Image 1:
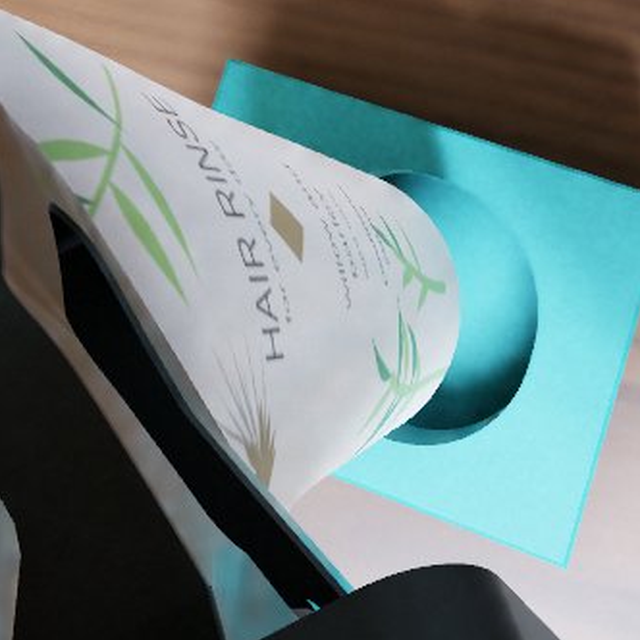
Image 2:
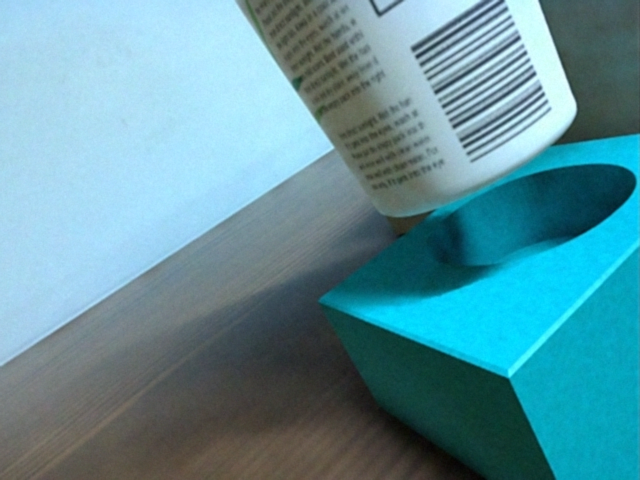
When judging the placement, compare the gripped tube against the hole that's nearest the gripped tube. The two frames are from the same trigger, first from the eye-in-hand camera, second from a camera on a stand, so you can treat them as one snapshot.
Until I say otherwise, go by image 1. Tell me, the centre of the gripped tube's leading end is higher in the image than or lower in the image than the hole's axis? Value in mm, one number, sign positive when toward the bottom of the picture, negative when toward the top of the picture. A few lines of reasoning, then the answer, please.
Leading end at (330, 303), hole at (407, 305)
Gap along the axis ≈ 20.6 mm
Pushed straight in, it lands at (350, 298)
Its miss has a component of 6.2 px toward the top of the picture
Scale that way ≈ 5.3 px/mm
Offset = 6.2 / 5.3 = 1.2 mm
Answer: -1.2

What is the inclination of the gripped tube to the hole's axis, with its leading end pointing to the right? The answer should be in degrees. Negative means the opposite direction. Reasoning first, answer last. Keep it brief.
Leading end at (330, 303)
50 mm back along its center line: (257, 298)
If it were straight, that would be at (268, 321)
The difference has a component of 11.0 px to the left
At about 6.28 px/mm, that's 11.0 / 6.28 = 1.8 mm
Its tail end leans asin(1.8 / 50) = 2° that way, so its leading end points to the right
Answer: 2

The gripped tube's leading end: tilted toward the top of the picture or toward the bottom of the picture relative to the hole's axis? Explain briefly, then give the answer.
Leading end at (330, 303)
50 mm back along its center line: (257, 298)
If it were straight, that would be at (268, 321)
The difference has a component of 23.3 px toward the top of the picture
At about 6.66 px/mm, that's 23.3 / 6.66 = 3.5 mm
Its tail end leans asin(3.5 / 50) = 4° that way, so its leading end points toward the bottom of the picture
Answer: Down
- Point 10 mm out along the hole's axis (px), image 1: (400, 308)
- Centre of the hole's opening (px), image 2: (519, 211)
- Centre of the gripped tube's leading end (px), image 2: (469, 161)
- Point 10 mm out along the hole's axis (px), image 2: (506, 178)
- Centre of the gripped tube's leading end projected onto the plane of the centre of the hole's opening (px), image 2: (500, 234)

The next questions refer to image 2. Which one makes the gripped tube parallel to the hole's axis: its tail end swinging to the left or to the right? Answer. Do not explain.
Right

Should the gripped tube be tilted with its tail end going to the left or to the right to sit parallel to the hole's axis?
Right

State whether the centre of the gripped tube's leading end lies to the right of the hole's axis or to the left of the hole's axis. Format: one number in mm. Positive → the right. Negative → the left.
-6.4

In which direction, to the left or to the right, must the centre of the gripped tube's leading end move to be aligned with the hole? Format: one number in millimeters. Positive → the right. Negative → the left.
6.4
